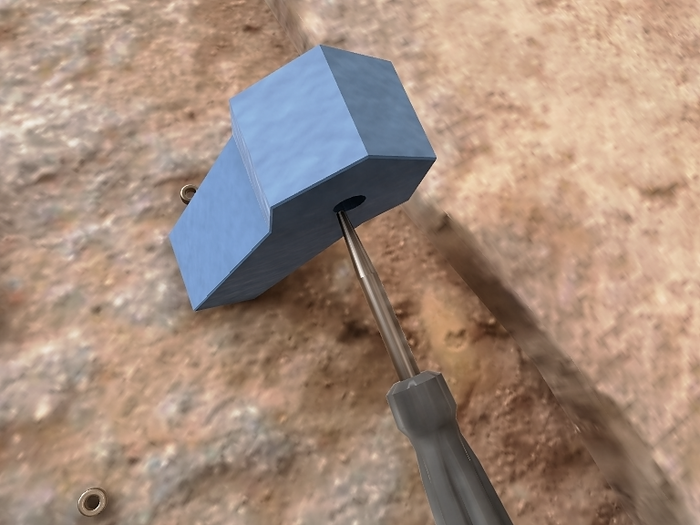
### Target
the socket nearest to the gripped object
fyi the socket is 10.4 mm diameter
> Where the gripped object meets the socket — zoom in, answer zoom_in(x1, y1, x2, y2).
zoom_in(290, 160, 430, 300)
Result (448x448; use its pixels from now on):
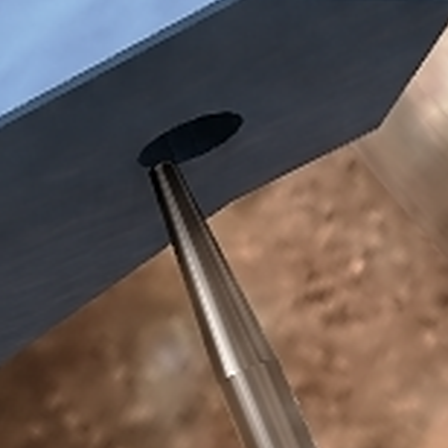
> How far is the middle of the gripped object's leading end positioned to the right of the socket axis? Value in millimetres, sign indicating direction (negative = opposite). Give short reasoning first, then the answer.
Leading end at x=160, y=165, socket at x=190, y=140
Gap along the axis ≈ 0.6 mm
Pushed straight in, it lands at x=158, y=159
Its miss has a component of 36.9 px left
Scale that way ≈ 10.96 px/mm
Offset = 36.9 / 10.96 = 3.4 mm
Final answer: -3.4
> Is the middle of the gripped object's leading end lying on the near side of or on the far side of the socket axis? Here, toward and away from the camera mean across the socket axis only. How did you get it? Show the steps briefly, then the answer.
Leading end at x=160, y=165, socket at x=190, y=140
Gap along the axis ≈ 0.6 mm
Pushed straight in, it lands at x=158, y=159
Its miss has a component of 5.0 px to the far side
Scale that way ≈ 3.5 px/mm
Offset = 5.0 / 3.5 = 1.4 mm
Final answer: Far side
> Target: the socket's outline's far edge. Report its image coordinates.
x=196, y=157
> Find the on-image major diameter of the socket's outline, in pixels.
113
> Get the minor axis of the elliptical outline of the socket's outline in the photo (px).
36
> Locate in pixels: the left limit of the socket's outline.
x=137, y=163
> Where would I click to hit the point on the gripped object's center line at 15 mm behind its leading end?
x=223, y=313
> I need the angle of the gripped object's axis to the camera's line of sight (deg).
73
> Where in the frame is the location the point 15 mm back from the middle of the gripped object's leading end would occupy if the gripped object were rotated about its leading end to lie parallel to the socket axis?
x=222, y=313
